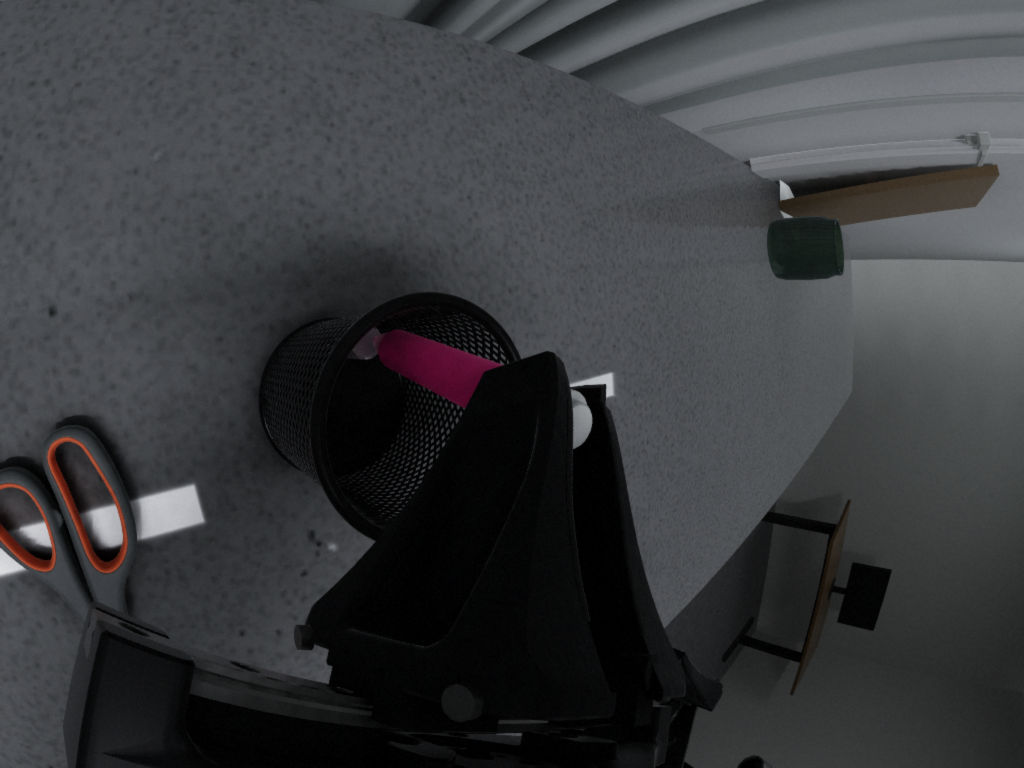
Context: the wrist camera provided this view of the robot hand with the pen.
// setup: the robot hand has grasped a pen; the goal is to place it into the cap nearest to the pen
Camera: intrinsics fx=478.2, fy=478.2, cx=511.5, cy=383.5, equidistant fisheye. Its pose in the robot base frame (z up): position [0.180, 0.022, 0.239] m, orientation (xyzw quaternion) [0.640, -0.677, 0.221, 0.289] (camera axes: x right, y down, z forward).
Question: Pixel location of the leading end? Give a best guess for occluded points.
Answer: (375, 339)
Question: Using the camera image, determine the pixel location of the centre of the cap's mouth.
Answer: (366, 341)
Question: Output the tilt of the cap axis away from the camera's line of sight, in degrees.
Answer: 25 deg
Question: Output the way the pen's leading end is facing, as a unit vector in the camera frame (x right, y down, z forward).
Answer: [-0.61, -0.24, 0.76]
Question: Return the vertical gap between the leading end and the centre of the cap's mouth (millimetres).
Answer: 13.0 mm
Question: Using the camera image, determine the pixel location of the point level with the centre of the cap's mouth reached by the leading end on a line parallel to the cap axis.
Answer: (362, 340)
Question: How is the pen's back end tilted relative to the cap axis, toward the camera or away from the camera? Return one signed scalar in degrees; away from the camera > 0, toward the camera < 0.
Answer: -4
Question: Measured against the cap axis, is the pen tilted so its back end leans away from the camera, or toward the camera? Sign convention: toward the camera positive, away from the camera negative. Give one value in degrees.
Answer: +4
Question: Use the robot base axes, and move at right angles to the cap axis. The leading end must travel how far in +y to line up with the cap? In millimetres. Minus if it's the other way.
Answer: -1.9
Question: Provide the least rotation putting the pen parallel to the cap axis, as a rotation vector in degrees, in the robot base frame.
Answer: [4, 10, 0]
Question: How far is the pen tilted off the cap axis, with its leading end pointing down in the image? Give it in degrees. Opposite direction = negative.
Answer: -10
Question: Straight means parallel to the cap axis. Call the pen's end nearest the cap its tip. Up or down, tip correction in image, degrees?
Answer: Down 10°
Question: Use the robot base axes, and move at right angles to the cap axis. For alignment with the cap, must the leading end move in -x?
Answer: yes
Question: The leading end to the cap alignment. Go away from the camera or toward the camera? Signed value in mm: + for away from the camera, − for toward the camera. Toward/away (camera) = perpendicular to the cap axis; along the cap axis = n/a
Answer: +1.9
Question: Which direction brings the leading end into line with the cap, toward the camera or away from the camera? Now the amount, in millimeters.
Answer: away, 1.9 mm
